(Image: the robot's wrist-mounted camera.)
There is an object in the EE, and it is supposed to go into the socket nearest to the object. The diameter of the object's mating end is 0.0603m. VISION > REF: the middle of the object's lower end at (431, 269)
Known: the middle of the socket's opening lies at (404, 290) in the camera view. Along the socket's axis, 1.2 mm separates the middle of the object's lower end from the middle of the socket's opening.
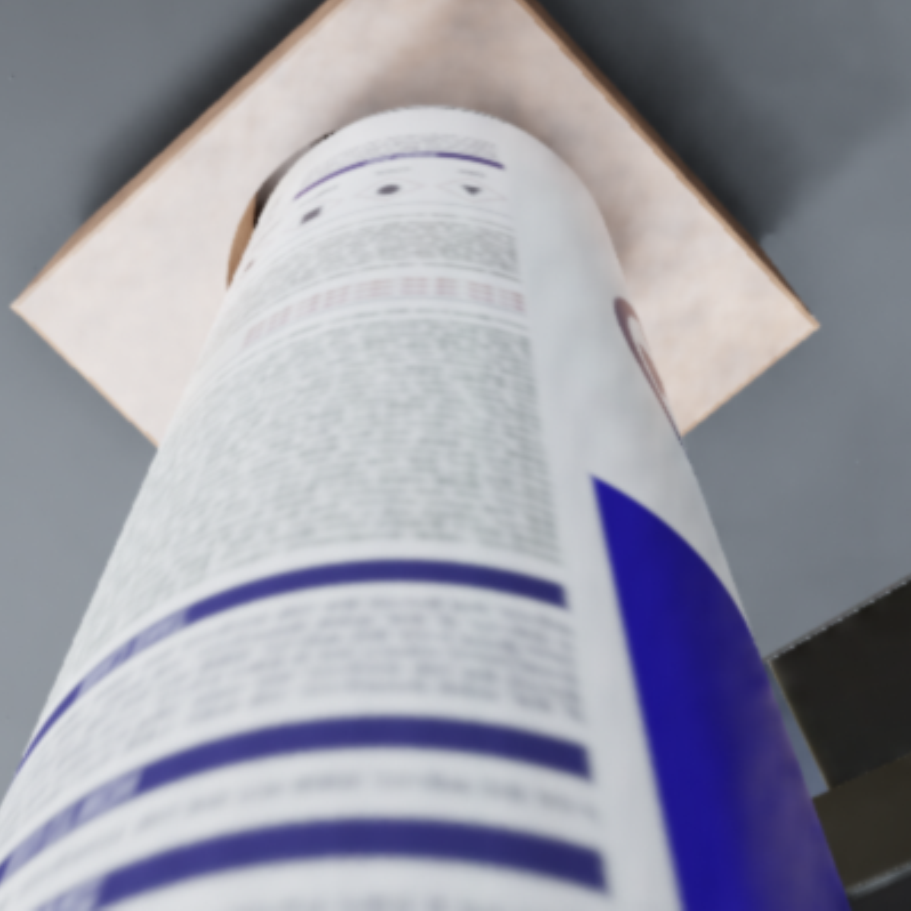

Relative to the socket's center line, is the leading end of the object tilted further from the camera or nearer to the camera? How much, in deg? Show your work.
If it were straight, the object would be seen about 23° from end-on
It's seen about 24° from end-on
Its rear end leans 24 - 23 = 1° further from the camera, so its leading end points nearer to the camera
Final answer: 1 degree nearer

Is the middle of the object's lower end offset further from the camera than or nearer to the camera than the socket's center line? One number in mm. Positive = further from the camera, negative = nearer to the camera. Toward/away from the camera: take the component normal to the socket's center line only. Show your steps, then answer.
Leading end at (431, 269), socket at (404, 290)
Gap along the axis ≈ 1.2 mm
Pushed straight in, it lands at (431, 266)
Its miss has a component of 25.4 px nearer to the camera
Scale that way ≈ 5.49 px/mm
Offset = 25.4 / 5.49 = 4.6 mm
Final answer: -4.6

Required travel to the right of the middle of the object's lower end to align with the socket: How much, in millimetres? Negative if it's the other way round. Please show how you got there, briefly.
Leading end at (431, 269), socket at (404, 290)
Gap along the axis ≈ 1.2 mm
Pushed straight in, it lands at (431, 266)
Its miss has a component of 26.3 px to the right
Scale that way ≈ 5.84 px/mm
Offset = 26.3 / 5.84 = 4.5 mm
Final answer: -4.5

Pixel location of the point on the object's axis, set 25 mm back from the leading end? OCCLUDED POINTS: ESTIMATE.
(429, 339)

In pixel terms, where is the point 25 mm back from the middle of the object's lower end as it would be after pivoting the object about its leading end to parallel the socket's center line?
(431, 335)
